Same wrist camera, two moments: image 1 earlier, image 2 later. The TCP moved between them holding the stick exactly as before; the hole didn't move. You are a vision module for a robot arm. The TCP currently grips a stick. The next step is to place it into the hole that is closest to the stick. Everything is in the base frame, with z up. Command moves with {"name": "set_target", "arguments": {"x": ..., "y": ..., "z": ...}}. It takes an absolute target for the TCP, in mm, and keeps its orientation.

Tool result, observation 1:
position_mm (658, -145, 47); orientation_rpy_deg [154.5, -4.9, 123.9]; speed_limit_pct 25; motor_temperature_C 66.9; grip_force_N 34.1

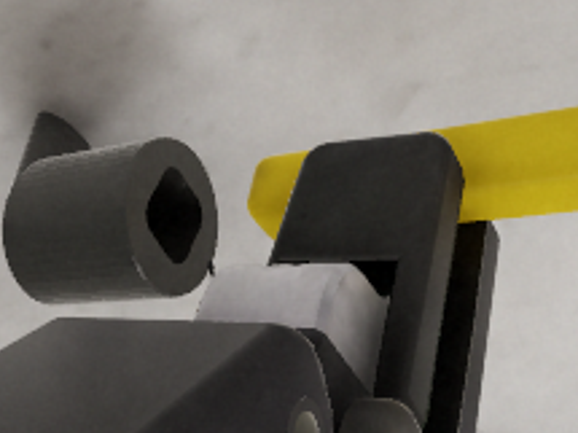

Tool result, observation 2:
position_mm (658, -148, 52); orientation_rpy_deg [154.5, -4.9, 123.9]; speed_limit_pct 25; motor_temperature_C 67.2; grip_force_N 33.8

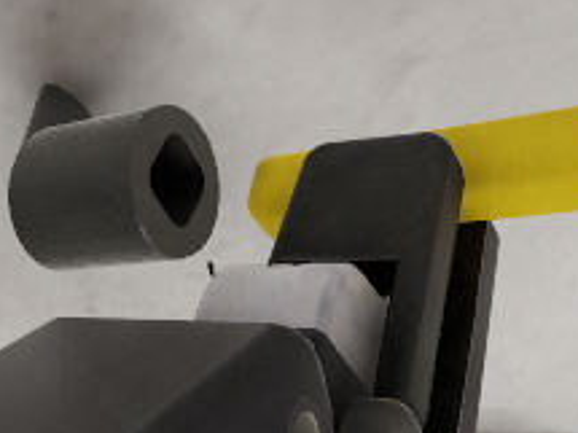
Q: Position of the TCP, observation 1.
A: (658, -145, 47)

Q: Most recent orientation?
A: [154.5, -4.9, 123.9]
